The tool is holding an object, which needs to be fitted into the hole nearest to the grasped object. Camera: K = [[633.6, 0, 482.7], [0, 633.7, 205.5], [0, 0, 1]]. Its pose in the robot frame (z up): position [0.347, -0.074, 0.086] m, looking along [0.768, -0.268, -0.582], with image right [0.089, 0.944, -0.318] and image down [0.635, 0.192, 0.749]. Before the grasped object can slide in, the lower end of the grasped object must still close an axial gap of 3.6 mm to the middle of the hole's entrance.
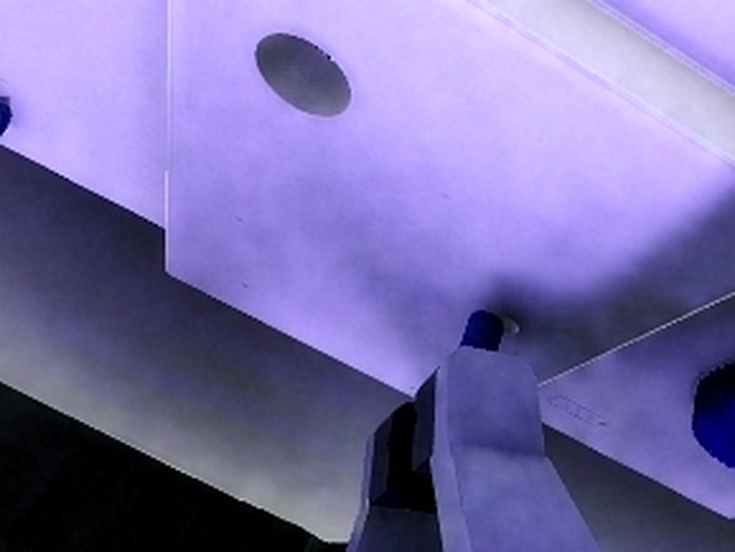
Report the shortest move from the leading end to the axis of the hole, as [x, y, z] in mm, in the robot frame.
[6.1, 1.4, 0.0]
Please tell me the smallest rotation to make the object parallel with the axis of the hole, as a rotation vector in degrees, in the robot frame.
[4, 10, 0]
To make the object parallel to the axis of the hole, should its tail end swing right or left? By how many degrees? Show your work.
Leading end at [487, 322]
10 mm back along its center line: [474, 359]
If it were straight, that would be at [472, 363]
The difference has a component of 1.2 px right
At about 4.72 px/mm, that's 1.2 / 4.72 = 0.3 mm
Its tail end leans asin(0.3 / 10) = 2° that way, so its leading end points left
Final answer: Left, 2°
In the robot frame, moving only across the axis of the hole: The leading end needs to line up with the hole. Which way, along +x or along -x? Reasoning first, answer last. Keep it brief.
Move right ≈ 2.8 mm, along [0.24, 0.97, 0.00]
Move farther from the camera ≈ 5.6 mm, along [0.97, -0.24, 0.00]
x: 2.8 × 0.24 + 5.6 × 0.97 = 6.1 mm
Final answer: +x
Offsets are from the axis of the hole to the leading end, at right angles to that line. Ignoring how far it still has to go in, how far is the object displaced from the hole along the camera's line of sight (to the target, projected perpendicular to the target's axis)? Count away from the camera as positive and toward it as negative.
-5.6 mm
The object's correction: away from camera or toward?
Away from the camera.
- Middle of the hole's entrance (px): [499, 324]
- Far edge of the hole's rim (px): [496, 332]
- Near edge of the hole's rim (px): [502, 315]
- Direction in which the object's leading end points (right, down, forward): [0.26, -0.64, 0.72]
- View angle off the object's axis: 53°
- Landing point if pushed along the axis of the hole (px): [492, 309]
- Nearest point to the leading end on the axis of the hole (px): [494, 337]
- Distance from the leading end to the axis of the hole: 6.2 mm
